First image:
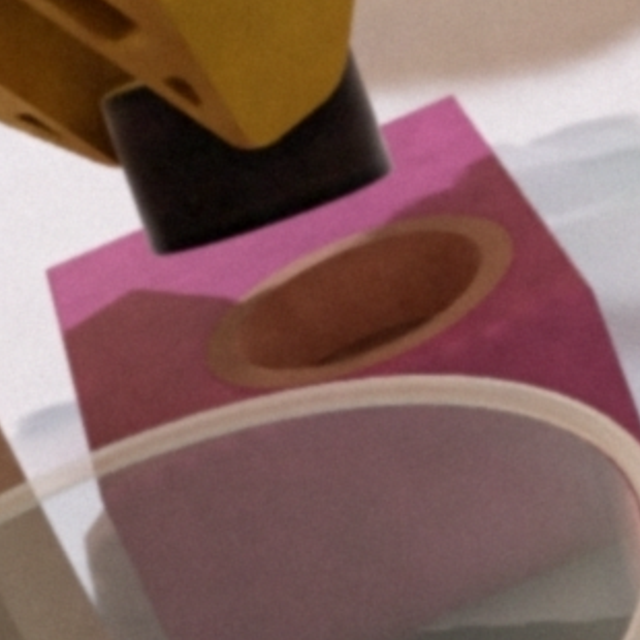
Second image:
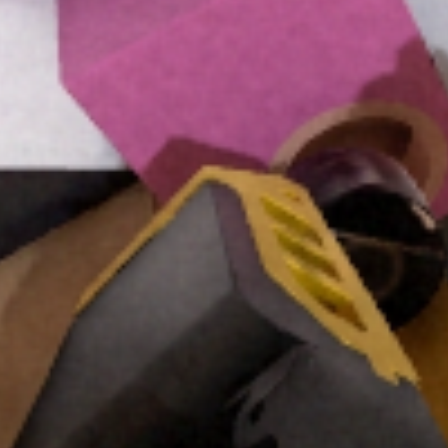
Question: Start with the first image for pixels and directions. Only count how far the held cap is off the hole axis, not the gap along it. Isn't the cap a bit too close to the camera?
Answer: No
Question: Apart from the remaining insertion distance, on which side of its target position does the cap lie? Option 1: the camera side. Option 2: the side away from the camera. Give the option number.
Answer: 2
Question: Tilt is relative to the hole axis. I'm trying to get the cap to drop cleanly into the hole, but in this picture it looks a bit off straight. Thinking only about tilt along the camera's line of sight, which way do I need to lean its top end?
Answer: Toward the camera
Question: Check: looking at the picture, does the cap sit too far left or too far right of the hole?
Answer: Too far left
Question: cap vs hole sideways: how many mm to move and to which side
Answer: 5 mm, right
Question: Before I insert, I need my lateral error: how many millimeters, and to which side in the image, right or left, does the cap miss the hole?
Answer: 5 mm, left
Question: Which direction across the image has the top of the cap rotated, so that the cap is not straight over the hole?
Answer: Right
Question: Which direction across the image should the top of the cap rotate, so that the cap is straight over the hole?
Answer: Left
